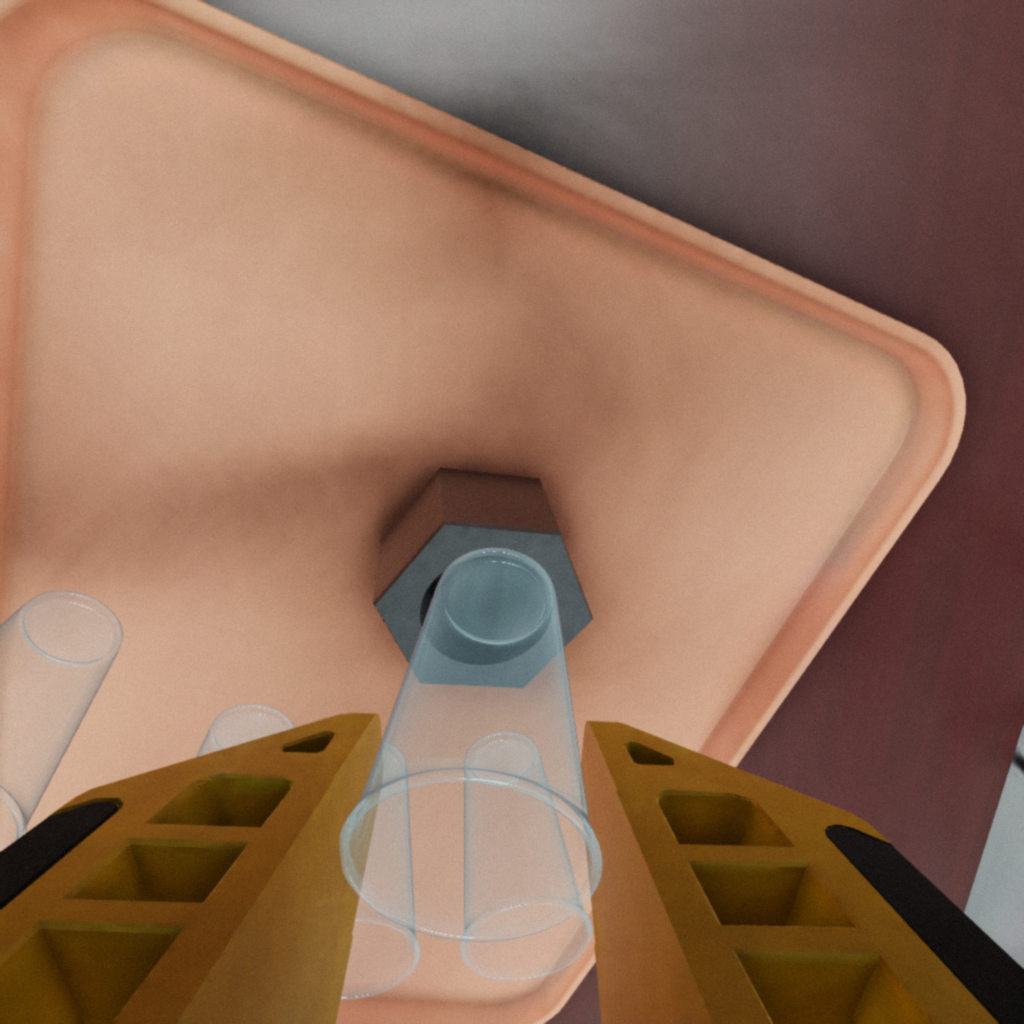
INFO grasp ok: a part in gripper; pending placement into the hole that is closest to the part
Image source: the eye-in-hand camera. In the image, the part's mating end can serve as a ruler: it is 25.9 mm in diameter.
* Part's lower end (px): (496, 598)
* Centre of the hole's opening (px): (487, 613)
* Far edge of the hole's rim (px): (495, 663)
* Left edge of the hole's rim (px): (420, 624)
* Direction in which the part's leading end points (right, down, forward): [0.04, -0.47, 0.88]
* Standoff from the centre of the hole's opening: 10.5 mm
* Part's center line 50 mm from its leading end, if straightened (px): (536, 826)
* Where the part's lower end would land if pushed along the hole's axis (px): (491, 569)

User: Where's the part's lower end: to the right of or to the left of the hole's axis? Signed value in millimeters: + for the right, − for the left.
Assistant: 2.3

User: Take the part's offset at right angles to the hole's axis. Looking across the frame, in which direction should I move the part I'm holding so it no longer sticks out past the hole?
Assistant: To the left.

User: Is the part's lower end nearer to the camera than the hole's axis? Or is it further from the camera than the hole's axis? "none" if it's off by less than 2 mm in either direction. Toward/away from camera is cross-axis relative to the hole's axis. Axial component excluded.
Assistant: Nearer

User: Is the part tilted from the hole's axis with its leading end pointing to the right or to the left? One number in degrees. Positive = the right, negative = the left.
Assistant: 9

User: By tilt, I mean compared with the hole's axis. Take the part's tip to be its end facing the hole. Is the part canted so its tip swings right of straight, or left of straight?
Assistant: Right
